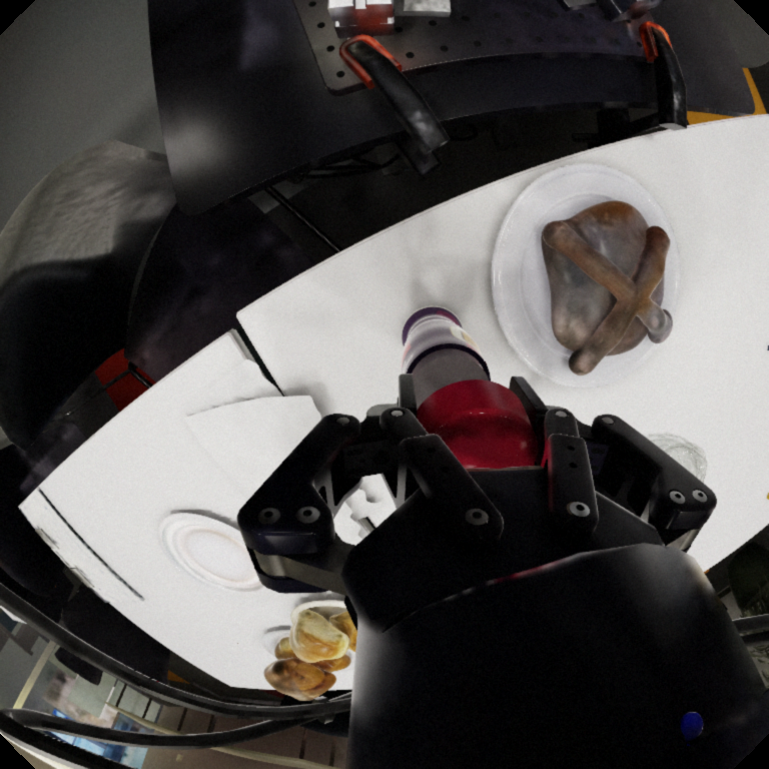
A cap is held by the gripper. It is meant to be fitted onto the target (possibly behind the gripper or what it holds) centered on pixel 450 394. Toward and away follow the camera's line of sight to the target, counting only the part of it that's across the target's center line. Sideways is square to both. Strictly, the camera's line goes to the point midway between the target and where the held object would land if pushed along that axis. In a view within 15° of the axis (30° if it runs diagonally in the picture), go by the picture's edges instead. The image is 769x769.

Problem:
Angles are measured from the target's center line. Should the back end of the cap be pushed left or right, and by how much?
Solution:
Right, 2.6°

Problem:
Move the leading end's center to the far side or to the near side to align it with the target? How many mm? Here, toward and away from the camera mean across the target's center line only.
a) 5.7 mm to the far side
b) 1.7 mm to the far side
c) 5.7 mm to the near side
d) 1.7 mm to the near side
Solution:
d

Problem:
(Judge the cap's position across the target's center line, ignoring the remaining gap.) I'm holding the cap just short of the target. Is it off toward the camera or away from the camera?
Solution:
It's off away from the camera.

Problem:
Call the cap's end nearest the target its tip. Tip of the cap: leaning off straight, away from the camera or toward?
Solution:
Toward

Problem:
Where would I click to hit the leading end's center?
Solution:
(469, 430)

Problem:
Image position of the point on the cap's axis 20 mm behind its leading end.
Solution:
(476, 462)

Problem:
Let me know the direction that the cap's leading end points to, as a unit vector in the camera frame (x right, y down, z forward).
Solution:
[0.04, -0.52, 0.86]

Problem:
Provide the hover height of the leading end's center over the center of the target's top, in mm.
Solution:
34.6 mm

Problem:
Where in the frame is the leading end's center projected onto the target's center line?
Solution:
(460, 429)

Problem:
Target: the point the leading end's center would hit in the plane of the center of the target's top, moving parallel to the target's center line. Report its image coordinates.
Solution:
(457, 395)

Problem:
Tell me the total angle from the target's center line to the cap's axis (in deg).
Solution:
7.4°

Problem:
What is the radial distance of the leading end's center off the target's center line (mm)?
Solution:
3.7 mm
